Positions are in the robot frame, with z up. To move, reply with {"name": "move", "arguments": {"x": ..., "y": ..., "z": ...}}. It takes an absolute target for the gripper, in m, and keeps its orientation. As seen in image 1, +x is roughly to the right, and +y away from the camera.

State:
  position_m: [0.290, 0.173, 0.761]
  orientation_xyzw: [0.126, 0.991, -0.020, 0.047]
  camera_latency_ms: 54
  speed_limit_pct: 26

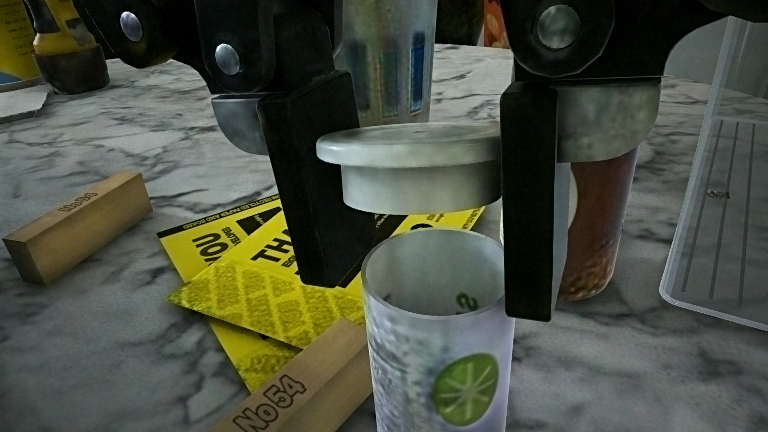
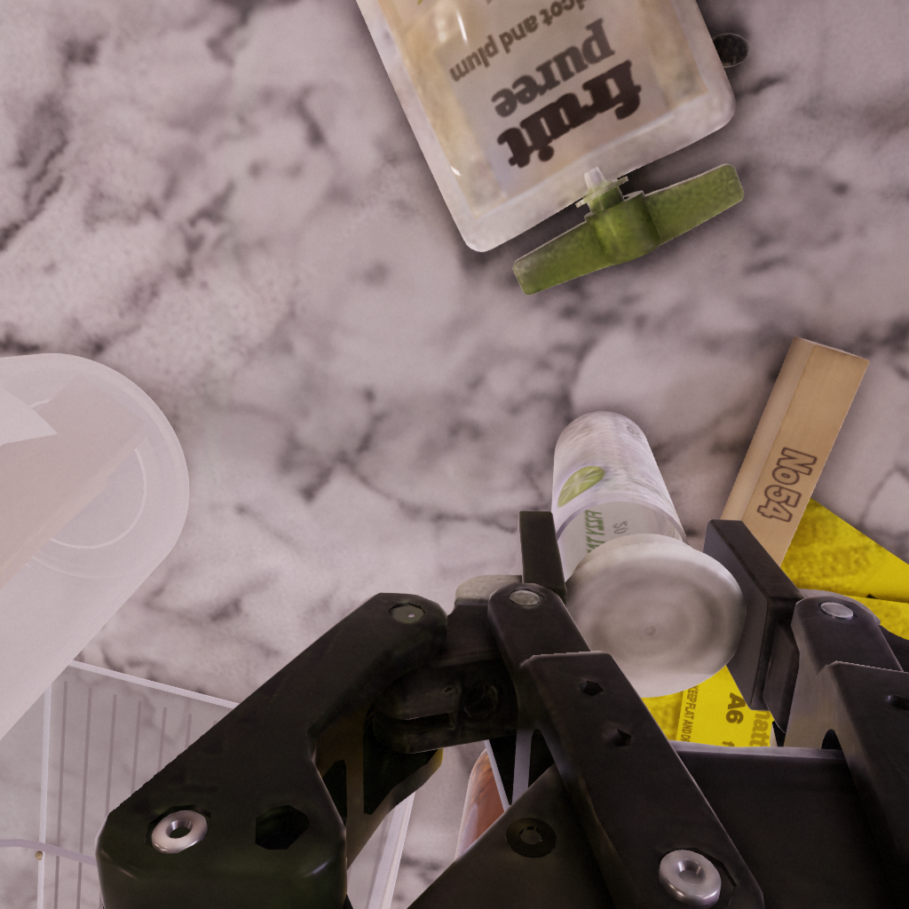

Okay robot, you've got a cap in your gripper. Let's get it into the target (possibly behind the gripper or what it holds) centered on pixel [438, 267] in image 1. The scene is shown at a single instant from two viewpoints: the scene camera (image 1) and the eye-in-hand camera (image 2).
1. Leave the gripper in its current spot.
{"name": "move", "arguments": {"x": 0.290, "y": 0.173, "z": 0.761}}

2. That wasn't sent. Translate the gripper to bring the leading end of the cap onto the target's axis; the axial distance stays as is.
{"name": "move", "arguments": {"x": 0.293, "y": 0.174, "z": 0.761}}
